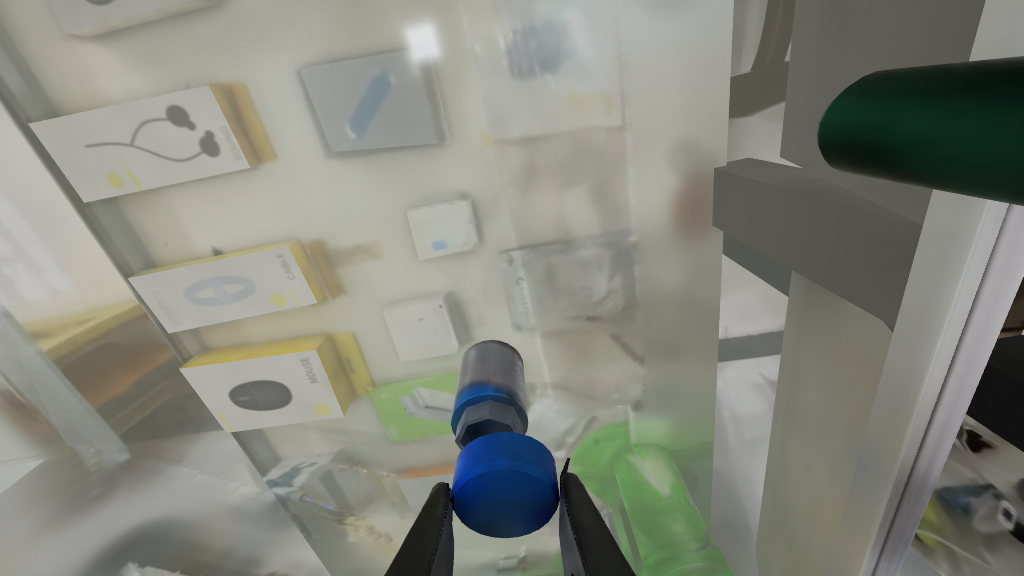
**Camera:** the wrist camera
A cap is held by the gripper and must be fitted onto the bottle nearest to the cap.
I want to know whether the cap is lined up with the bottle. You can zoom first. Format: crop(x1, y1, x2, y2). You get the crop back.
crop(390, 346, 620, 576)
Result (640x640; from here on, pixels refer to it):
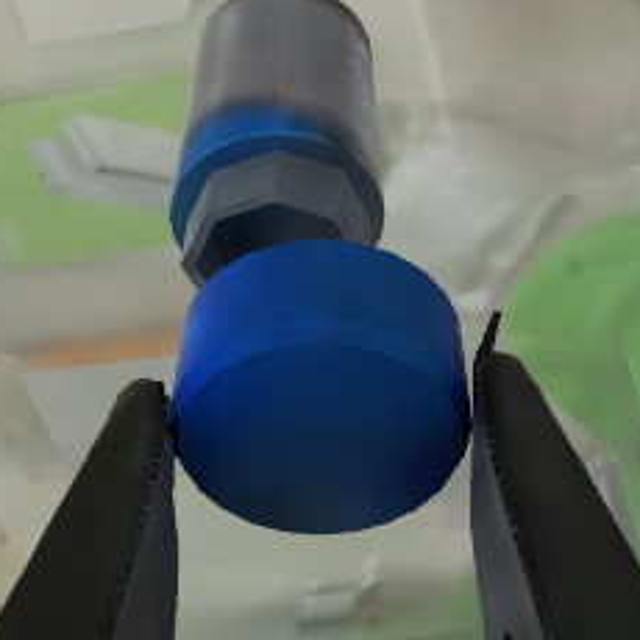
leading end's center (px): (321, 344)
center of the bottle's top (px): (275, 264)
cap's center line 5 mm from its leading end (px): (320, 392)
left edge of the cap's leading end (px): (180, 342)
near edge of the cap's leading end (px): (324, 238)
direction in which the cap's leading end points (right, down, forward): [-0.01, -0.42, 0.91]
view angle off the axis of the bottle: 47 degrees
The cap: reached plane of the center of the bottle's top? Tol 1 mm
no
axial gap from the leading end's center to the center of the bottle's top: 17 mm
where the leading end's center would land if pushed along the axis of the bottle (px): (320, 209)
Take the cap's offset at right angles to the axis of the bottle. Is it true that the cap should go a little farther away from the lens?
Yes
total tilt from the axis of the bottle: 1 degree
